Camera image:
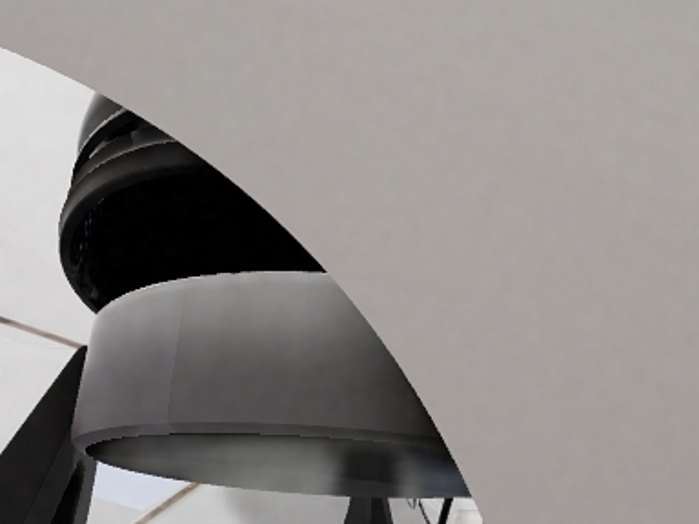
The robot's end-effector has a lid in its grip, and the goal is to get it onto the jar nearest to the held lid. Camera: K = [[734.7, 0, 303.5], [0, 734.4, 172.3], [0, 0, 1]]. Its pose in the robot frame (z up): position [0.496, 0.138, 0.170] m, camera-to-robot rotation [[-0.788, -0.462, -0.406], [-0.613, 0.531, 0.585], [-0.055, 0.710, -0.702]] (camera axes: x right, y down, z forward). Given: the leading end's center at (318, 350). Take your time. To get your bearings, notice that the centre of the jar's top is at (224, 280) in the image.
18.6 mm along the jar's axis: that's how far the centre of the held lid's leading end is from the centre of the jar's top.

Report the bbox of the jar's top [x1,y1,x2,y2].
[57, 163, 390, 365]

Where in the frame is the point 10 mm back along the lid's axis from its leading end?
(315, 421)

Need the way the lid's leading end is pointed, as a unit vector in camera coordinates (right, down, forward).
[0.06, -0.88, 0.48]

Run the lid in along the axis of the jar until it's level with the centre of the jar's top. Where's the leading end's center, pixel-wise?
(323, 251)

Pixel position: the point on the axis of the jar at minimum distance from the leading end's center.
(208, 376)

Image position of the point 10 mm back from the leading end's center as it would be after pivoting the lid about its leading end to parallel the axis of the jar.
(315, 415)

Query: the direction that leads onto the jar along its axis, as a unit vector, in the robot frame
[0.00, 0.00, -1.00]

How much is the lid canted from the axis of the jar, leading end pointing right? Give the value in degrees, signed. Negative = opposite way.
-1

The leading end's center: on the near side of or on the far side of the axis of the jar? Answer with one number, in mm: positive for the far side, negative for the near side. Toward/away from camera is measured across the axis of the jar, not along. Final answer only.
-10.8

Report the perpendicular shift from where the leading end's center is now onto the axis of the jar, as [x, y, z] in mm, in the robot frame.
[7.9, 17.8, 0.0]

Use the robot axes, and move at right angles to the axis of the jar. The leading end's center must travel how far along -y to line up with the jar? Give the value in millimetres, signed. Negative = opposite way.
-17.8

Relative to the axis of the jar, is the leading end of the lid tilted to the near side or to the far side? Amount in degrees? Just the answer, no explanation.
Near side, 16°

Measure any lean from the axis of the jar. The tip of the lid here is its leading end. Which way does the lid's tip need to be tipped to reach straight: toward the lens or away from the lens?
Away from the lens, by 16°.

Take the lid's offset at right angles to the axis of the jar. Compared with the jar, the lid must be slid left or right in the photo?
Left

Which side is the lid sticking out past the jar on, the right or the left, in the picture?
right

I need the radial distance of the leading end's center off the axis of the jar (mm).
19.5 mm
